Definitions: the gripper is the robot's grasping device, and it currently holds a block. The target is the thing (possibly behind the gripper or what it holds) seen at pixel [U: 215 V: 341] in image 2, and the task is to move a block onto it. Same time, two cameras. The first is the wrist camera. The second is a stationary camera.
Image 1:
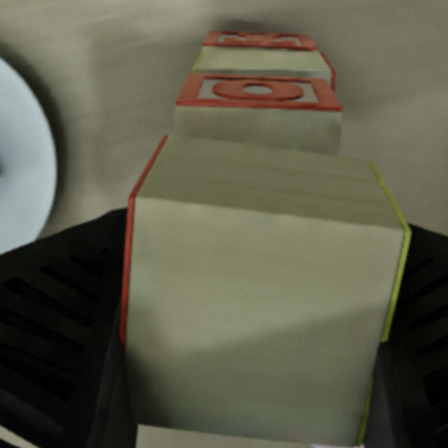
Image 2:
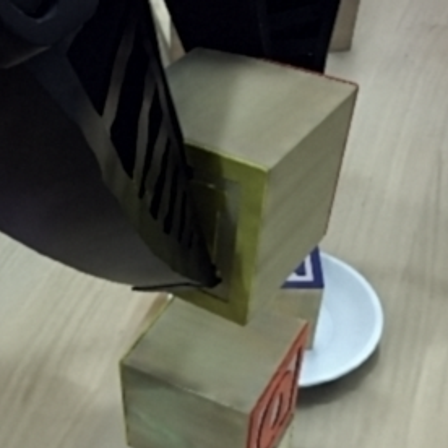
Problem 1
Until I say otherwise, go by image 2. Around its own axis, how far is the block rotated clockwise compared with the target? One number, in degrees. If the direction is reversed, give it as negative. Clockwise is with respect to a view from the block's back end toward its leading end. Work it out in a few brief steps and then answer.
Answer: Across its leading end, its midline runs from (152, 225) to (288, 279)
Matched to the target, that would run from (148, 228) to (291, 275)
So it's rolled about 5° clockwise
=> 5
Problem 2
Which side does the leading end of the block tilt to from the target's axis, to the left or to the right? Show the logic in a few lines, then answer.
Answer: Leading end at (217, 251)
20 mm back along its center line: (225, 151)
If it were straight, that would be at (221, 151)
The difference has a component of 4.1 px to the right
At about 6.2 px/mm, that's 4.1 / 6.2 = 0.7 mm
Its back end leans asin(0.7 / 20) = 2° that way, so its leading end points to the left
=> Left
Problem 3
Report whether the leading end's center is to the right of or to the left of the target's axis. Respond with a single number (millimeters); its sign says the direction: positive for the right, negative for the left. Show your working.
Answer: Leading end at (217, 251), target at (215, 341)
Gap along the axis ≈ 22.9 mm
Pushed straight on, it lands at (213, 340)
Its miss has a component of 2.7 px to the left
Scale that way ≈ 4.84 px/mm
Offset = 2.7 / 4.84 = 0.6 mm
=> -0.6
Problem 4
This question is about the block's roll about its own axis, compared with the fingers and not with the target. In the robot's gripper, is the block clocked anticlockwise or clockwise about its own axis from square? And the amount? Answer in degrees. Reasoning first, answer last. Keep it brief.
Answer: Across its leading end, its midline runs from (152, 225) to (288, 279)
Square in the fingers, that would run from (147, 230) to (292, 273)
So it's rolled about 7° clockwise
=> 7 degrees clockwise
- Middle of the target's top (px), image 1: (255, 187)
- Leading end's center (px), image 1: (256, 240)
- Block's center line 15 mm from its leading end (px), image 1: (255, 283)
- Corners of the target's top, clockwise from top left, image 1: (173, 100), (343, 107), (330, 267), (173, 262)
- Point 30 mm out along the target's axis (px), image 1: (257, 256)
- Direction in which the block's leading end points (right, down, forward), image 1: [0.00, -0.35, 0.94]
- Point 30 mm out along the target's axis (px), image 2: (221, 219)
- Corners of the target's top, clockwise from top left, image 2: (183, 279), (311, 321), (254, 415), (116, 361)
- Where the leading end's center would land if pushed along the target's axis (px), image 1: (255, 190)
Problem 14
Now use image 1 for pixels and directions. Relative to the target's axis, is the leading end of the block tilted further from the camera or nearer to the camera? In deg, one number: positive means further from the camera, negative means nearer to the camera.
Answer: 2
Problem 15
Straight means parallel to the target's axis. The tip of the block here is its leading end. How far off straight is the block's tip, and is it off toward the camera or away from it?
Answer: 2°, away from the camera
